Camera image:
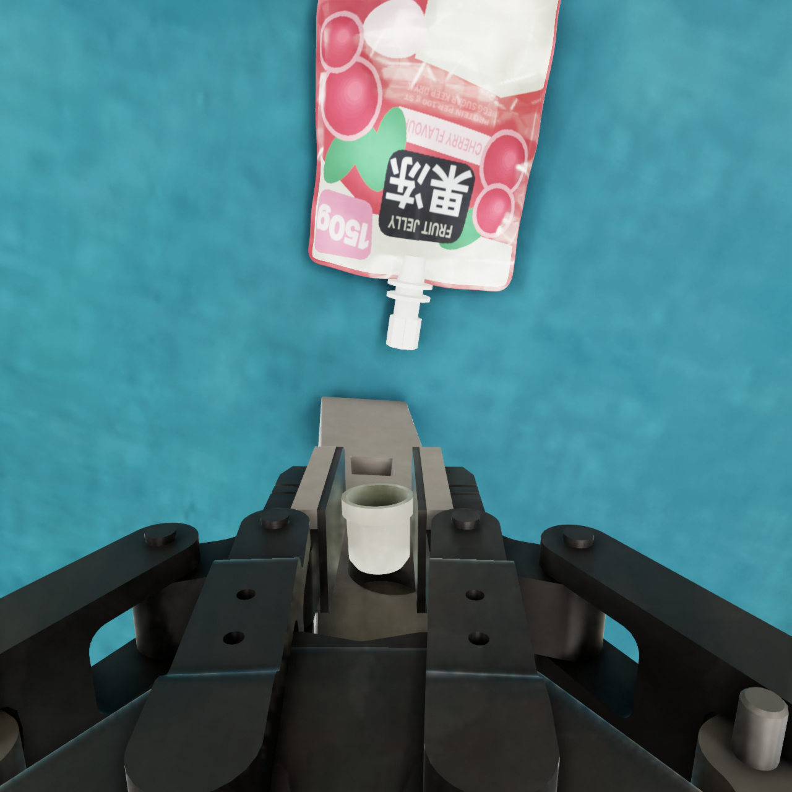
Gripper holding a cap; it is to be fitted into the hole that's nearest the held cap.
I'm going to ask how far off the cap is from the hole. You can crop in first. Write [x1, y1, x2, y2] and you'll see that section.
[300, 450, 480, 630]
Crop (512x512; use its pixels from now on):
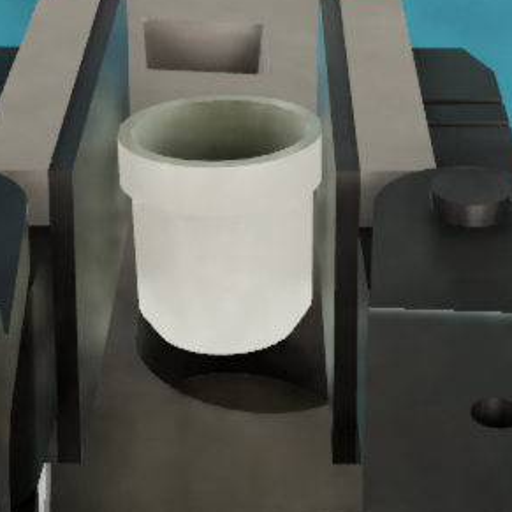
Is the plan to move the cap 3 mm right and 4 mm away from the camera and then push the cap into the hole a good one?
Not yet. Tilt the cap's tail end 7° right and 6° towards the camera, pivoting on its leading end. Then make that move, and guide it straight in.
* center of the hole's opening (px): (254, 340)
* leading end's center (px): (225, 321)
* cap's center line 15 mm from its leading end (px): (221, 149)
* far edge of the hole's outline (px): (259, 277)
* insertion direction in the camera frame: [-0.10, 0.95, 0.30]
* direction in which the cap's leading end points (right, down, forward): [0.02, 0.98, 0.20]
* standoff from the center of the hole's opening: 4 mm
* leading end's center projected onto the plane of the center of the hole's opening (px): (221, 363)
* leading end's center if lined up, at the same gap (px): (258, 299)
